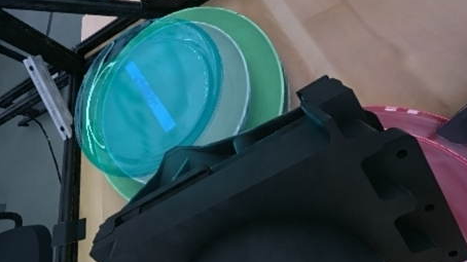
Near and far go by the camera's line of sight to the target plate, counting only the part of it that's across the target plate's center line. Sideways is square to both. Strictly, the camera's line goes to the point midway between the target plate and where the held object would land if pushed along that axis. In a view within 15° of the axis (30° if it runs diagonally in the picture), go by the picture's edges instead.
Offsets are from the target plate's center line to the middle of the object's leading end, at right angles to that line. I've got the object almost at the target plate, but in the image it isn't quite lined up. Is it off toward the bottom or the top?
bottom
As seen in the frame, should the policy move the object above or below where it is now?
Above
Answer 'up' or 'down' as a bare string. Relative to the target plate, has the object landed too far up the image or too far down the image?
down
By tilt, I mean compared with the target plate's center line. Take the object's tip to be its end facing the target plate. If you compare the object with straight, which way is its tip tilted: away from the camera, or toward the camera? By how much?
Away from the camera, 3 degrees
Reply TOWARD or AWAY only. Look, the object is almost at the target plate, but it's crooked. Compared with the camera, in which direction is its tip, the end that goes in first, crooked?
AWAY
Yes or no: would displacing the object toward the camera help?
No
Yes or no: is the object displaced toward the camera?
Yes
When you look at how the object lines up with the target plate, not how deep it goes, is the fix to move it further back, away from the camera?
Yes
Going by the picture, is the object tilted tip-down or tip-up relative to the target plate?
tip-down
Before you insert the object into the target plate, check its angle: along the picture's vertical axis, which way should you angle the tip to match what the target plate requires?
Up
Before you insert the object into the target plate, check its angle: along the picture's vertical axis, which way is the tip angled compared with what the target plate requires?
Down
